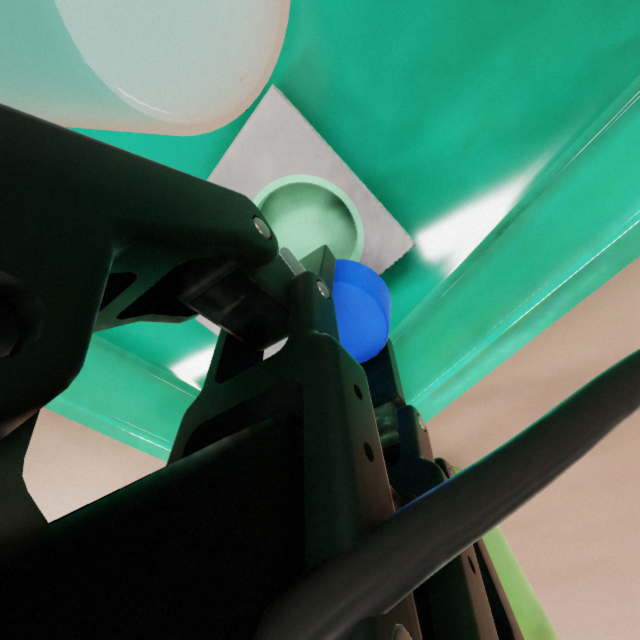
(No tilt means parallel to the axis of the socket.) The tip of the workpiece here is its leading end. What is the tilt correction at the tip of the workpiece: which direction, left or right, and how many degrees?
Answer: Left, 7.3°
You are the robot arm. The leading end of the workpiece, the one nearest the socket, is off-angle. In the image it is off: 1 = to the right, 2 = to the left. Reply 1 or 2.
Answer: 1
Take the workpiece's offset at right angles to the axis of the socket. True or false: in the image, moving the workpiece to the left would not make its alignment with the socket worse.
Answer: True
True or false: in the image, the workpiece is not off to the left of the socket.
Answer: True
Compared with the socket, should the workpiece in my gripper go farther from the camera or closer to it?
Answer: It should go closer to the camera.
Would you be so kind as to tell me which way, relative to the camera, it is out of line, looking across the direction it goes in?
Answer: Away from the camera
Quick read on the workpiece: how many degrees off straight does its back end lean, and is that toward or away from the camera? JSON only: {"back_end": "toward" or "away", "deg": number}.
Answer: {"back_end": "away", "deg": 7.3}
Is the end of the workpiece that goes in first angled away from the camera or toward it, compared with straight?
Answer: toward
